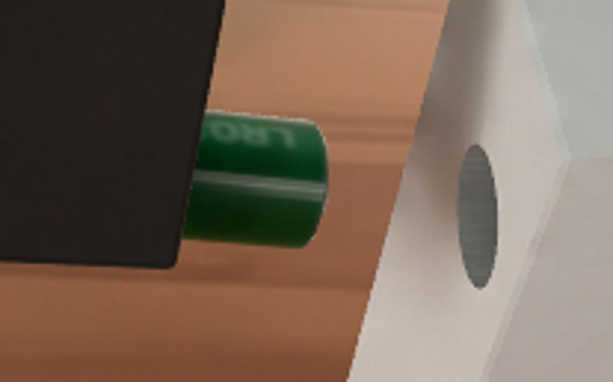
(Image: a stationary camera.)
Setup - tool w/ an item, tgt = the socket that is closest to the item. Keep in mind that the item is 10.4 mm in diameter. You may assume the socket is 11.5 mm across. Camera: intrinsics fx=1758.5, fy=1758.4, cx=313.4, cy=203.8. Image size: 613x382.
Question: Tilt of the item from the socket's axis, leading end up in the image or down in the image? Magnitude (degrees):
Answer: 6° down
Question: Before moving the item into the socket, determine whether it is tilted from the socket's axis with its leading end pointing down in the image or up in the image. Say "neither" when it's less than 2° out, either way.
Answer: down
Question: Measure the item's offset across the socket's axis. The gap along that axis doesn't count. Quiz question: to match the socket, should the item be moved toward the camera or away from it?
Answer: Toward it
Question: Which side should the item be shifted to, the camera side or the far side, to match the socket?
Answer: The camera side, 4 mm.
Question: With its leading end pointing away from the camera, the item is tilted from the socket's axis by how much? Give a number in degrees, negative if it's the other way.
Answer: 8
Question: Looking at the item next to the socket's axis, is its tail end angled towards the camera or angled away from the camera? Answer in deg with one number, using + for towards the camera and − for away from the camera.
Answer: 8
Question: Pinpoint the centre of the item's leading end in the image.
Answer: [309, 185]
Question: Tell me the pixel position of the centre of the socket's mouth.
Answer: [476, 216]
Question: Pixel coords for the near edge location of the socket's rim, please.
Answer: [498, 216]
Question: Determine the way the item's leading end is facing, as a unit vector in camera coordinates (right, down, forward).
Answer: [0.94, 0.08, 0.32]
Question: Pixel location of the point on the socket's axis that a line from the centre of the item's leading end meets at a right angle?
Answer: [318, 221]
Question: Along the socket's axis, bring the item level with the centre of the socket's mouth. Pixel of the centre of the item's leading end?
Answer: [463, 181]
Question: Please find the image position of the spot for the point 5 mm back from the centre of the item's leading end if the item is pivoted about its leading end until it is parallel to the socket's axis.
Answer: [247, 187]
